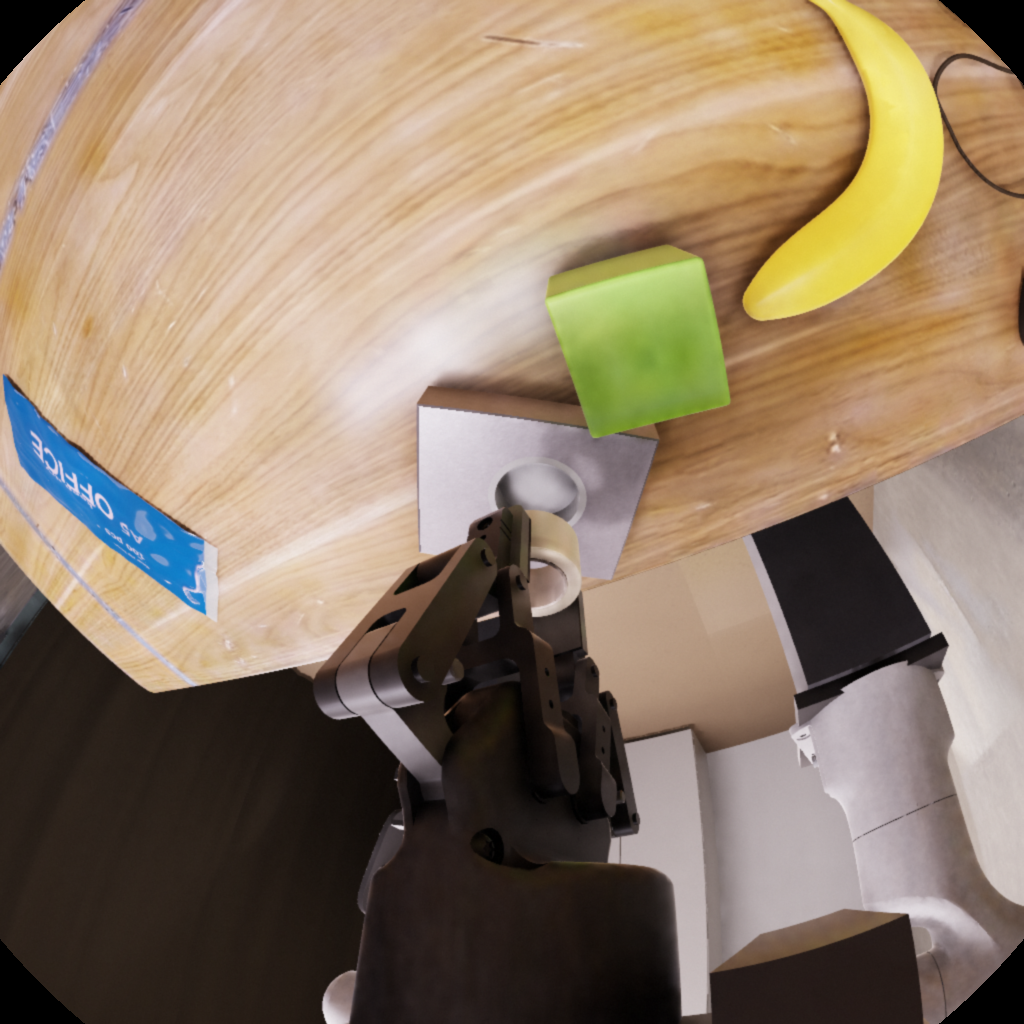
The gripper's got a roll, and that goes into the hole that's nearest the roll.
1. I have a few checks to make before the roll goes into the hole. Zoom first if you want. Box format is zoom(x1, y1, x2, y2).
zoom(430, 420, 650, 640)
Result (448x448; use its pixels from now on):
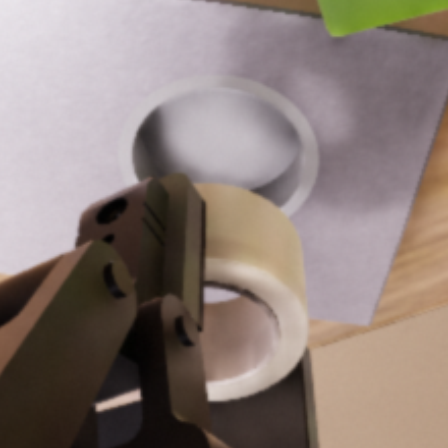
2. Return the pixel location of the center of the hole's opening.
(218,161)
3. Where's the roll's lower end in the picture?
(207,257)
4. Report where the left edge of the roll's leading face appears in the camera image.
(112,251)
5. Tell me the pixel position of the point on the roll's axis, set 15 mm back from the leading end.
(206,307)
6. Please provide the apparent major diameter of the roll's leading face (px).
189
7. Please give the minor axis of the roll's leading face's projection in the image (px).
141
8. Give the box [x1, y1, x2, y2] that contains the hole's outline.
[132, 87, 304, 227]
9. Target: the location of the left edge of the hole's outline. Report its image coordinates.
(131,153)
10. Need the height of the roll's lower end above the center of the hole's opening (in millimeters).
33.4
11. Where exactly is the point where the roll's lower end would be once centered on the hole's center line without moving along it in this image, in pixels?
(209,255)
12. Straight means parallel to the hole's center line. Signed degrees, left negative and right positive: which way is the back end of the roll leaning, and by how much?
+2.8°
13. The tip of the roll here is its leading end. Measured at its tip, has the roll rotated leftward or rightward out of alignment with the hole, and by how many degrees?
Leftward, 2.8°
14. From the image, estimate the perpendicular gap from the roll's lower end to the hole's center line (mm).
0.7
